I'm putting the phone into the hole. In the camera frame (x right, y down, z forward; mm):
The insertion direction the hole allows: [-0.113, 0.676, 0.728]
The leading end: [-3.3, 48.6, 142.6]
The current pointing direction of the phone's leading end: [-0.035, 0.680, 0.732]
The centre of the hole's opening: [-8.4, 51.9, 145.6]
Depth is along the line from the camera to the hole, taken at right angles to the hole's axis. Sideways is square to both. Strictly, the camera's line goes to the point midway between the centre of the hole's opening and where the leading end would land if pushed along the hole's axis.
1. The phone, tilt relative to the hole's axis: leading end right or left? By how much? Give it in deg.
right, 4°
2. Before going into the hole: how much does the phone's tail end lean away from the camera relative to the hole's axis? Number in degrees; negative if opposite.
-1
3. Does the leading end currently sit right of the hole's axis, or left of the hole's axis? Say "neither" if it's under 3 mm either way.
right
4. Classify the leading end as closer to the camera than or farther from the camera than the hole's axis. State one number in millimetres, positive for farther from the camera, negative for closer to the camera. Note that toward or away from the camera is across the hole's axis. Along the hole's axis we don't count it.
1.1
